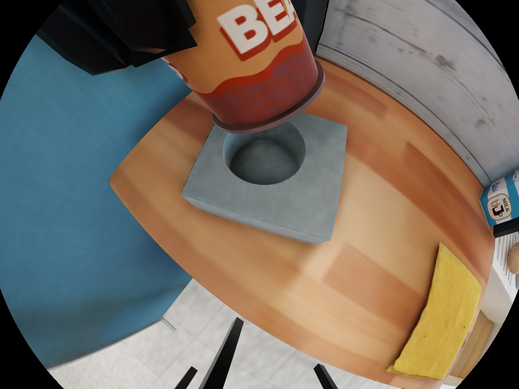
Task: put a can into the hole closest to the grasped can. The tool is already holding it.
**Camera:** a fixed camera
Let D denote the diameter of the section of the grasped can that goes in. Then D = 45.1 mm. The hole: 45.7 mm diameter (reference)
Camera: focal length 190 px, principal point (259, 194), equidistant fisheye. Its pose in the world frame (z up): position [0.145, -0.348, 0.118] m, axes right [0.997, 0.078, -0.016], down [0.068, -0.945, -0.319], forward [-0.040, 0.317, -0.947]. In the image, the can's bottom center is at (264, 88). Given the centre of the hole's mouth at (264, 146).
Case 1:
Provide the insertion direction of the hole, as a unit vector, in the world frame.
[0.00, 0.00, -1.00]
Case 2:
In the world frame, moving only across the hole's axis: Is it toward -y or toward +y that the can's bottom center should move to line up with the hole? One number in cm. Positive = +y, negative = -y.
-0.05
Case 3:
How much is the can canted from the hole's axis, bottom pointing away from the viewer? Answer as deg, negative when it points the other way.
-5.4
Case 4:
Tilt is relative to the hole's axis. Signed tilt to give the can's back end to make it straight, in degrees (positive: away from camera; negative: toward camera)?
-5.4°
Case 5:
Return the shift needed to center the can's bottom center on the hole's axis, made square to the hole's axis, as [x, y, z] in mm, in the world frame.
[-0.1, -0.5, 0.0]
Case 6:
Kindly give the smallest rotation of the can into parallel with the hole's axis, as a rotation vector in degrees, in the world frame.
[4, 25, 0]
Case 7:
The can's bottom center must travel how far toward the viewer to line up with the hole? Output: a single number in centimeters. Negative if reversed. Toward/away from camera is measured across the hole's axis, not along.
+0.05
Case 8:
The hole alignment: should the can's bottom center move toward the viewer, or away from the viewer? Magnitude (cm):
0.05 cm toward
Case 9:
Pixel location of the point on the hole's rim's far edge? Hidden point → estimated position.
(264, 115)
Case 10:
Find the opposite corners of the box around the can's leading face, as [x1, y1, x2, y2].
[215, 57, 324, 133]
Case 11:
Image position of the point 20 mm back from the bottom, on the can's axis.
(238, 45)
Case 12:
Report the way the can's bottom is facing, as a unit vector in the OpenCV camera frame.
[0.44, 0.37, 0.82]
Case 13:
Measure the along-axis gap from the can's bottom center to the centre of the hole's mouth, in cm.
4.02
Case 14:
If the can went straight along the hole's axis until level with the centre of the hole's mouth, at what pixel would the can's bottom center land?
(264, 145)
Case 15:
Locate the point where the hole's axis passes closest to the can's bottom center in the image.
(264, 89)
